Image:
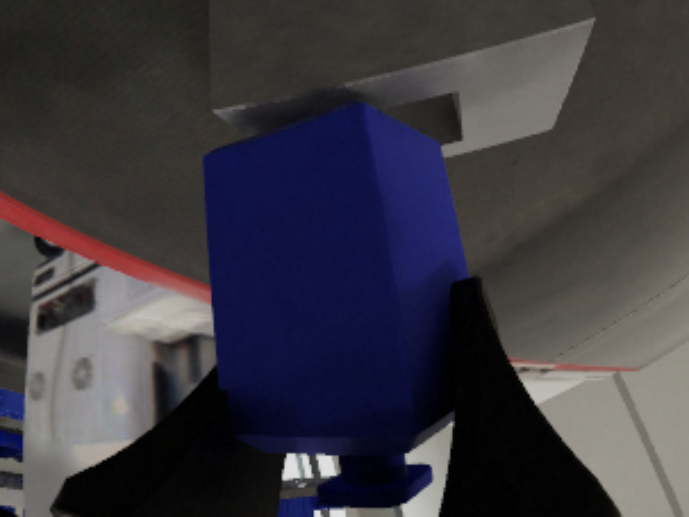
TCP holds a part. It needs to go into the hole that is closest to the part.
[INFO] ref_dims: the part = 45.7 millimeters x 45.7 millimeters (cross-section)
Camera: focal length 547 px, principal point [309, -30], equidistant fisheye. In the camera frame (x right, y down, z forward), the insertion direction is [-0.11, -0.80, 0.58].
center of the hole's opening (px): [381, 137]
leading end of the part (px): [326, 145]
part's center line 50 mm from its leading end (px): [354, 338]
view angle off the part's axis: 71.7°
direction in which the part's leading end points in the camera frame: [-0.12, -0.79, 0.60]
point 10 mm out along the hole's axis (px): [387, 170]
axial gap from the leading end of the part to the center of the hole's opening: 5.4 mm
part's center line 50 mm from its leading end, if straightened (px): [352, 338]
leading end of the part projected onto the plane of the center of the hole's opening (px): [324, 126]

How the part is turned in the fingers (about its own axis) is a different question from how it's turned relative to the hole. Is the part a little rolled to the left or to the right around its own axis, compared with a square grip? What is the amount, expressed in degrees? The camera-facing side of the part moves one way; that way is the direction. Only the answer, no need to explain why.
left, 9.4°

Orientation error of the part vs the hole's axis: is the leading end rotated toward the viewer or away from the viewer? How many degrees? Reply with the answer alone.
away, 1.0°

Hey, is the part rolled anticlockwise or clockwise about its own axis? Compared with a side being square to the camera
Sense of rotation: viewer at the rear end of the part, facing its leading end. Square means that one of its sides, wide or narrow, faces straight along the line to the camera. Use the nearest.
anticlockwise

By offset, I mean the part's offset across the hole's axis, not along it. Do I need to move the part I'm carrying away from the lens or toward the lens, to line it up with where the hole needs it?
I need to move it away from the lens.

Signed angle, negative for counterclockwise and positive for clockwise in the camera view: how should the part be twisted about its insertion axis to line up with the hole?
17.6°
